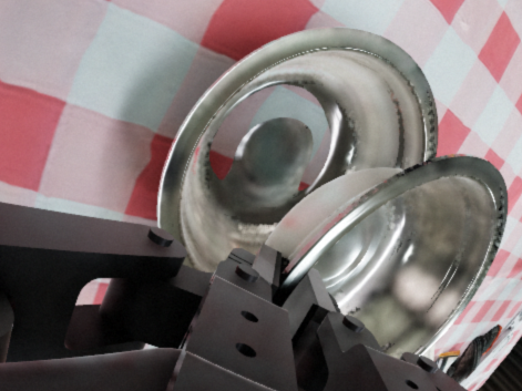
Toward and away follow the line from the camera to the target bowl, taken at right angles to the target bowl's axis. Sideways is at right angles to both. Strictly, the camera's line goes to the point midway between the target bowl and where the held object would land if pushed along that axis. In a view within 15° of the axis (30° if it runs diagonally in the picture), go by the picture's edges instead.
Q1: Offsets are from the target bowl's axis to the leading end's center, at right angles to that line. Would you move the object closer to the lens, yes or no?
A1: Yes
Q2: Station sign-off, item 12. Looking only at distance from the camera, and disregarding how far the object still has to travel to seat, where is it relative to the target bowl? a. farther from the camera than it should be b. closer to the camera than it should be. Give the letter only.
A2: a
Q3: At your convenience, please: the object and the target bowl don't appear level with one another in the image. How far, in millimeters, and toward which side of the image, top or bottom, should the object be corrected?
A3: Toward the top, 13.2 mm
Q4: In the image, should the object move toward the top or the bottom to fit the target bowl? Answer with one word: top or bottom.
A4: top
